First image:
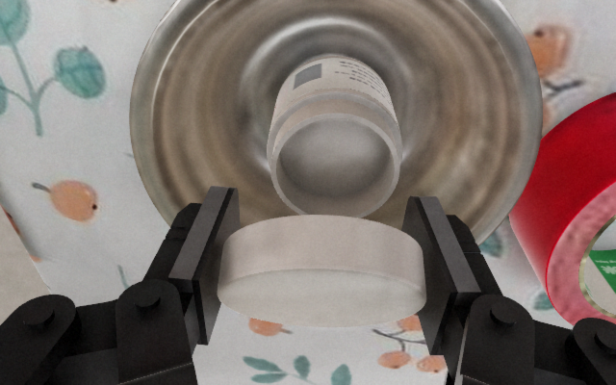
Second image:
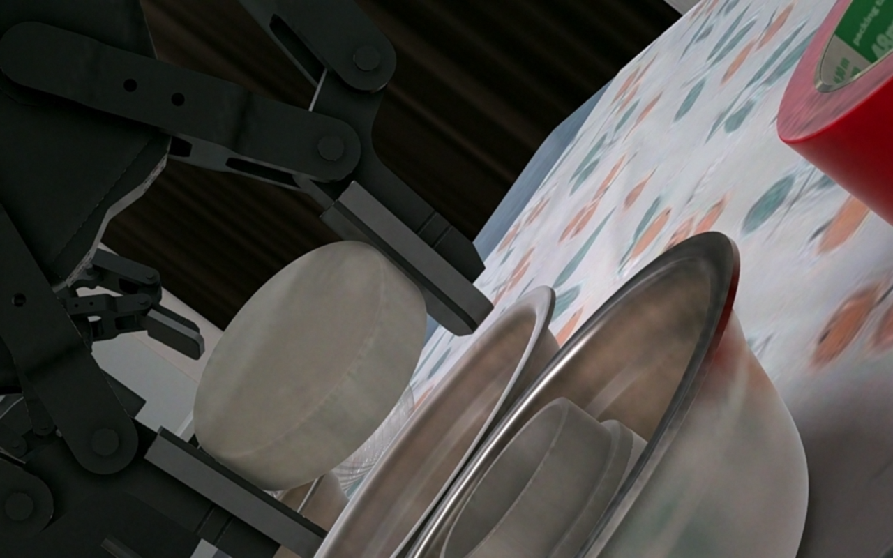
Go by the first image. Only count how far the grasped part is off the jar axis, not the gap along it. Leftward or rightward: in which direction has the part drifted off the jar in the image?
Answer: Leftward
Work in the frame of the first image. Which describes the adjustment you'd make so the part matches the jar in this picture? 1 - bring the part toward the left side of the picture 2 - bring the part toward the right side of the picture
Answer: 2
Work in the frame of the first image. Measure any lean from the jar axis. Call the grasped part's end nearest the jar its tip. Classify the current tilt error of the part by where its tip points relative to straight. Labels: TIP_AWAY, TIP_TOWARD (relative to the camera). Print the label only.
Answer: TIP_TOWARD
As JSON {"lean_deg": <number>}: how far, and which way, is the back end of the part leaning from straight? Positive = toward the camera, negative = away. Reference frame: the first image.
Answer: {"lean_deg": -26}
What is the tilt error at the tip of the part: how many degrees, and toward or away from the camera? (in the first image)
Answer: 26° toward the camera
